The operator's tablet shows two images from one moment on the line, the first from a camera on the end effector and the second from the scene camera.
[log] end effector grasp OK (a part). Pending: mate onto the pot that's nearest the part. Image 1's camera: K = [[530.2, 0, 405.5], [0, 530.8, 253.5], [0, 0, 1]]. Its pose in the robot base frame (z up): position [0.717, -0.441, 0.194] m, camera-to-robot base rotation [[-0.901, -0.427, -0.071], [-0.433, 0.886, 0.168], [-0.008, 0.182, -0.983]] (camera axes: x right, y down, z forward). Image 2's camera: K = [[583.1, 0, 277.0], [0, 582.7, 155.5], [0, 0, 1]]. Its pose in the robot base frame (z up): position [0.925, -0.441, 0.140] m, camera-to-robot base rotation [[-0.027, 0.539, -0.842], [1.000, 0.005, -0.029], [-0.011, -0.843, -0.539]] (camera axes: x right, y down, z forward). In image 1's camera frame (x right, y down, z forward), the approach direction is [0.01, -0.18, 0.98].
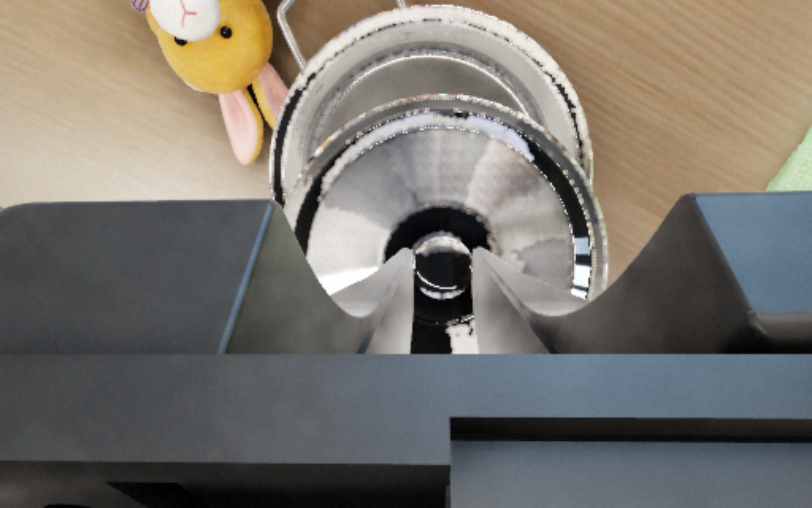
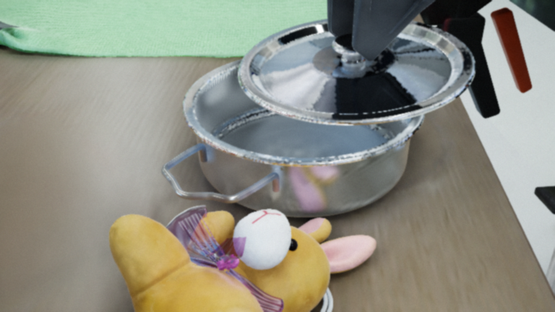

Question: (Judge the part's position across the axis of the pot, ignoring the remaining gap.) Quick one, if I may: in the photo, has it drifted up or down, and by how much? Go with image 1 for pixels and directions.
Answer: Down, 25 mm

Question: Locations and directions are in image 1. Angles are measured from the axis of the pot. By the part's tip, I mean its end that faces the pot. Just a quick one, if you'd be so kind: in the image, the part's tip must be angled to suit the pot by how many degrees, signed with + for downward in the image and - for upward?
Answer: -5°

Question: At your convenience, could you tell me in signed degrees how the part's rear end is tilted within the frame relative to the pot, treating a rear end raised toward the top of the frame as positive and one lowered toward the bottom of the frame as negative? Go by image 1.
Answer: +5°
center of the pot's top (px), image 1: (430, 177)
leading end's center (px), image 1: (440, 263)
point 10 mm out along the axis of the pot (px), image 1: (431, 178)
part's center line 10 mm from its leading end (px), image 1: (442, 267)
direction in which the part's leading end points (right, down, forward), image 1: [0.01, -0.10, 1.00]
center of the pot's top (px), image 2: (303, 97)
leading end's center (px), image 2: (353, 67)
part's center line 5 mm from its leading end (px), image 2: (353, 57)
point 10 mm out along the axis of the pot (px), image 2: (303, 75)
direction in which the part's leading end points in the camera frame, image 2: [0.09, 0.82, 0.57]
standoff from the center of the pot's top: 7 mm
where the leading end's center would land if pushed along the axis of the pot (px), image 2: (352, 83)
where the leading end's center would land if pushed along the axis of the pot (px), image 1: (439, 258)

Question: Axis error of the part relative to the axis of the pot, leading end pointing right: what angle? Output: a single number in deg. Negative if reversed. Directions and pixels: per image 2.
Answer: 4

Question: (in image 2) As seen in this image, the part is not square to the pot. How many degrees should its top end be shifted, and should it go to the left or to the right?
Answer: 4 degrees, to the right
